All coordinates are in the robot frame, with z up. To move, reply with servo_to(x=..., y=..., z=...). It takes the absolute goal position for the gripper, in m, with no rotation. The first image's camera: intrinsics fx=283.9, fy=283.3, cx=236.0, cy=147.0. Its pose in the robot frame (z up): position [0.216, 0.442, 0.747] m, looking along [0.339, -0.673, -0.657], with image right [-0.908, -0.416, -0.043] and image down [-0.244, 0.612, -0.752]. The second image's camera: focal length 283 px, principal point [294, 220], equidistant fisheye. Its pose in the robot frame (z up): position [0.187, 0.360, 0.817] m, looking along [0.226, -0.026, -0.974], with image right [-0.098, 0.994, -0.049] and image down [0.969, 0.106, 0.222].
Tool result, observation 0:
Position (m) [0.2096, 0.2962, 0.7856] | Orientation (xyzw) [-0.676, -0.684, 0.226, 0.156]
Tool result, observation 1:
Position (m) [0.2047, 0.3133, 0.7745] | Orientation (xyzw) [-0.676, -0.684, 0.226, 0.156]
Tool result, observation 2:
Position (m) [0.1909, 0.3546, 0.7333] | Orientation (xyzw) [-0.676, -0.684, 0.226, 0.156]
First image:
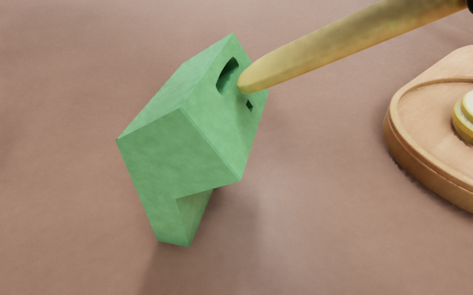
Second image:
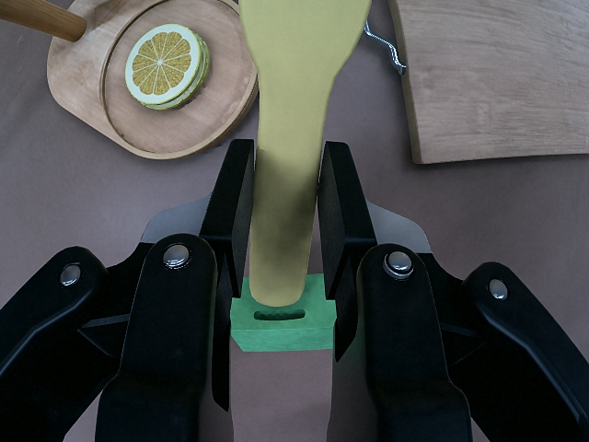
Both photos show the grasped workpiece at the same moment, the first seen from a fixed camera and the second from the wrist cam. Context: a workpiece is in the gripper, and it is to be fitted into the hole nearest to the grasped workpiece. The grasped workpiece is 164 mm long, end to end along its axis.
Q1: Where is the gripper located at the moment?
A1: [0.1909, 0.3546, 0.7333]
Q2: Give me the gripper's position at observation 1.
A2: [0.2047, 0.3133, 0.7745]
